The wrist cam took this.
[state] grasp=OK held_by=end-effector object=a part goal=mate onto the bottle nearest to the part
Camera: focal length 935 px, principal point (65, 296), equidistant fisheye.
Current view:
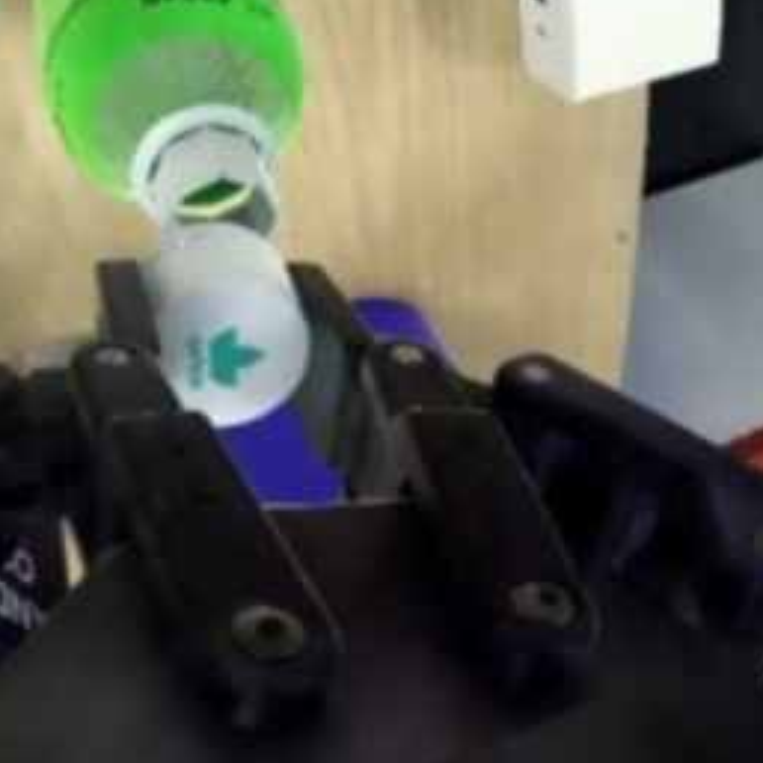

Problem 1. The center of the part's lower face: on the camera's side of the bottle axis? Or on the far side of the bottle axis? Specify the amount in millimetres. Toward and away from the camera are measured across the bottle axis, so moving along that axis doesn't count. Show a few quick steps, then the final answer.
Leading end at (207, 294), bottle at (223, 224)
Gap along the axis ≈ 17.7 mm
Pushed straight on, it lands at (192, 235)
Its miss has a component of 2.8 px away from the camera
Scale that way ≈ 3.99 px/mm
Offset = 2.8 / 3.99 = 0.7 mm
Final answer: Far side, 0.7 mm

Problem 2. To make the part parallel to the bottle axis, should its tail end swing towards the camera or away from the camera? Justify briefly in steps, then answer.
If it were straight, the part would be seen about 42° from end-on
It's seen about 32° from end-on
Its tail end leans 42 - 32 = 10° towards the camera, so its leading end points away from the camera
Final answer: Away
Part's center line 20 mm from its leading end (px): (225, 356)
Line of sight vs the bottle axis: 38°
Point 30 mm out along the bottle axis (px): (254, 327)
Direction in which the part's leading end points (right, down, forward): [-0.01, -0.52, 0.85]
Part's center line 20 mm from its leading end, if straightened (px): (227, 371)
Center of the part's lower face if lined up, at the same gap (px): (240, 281)
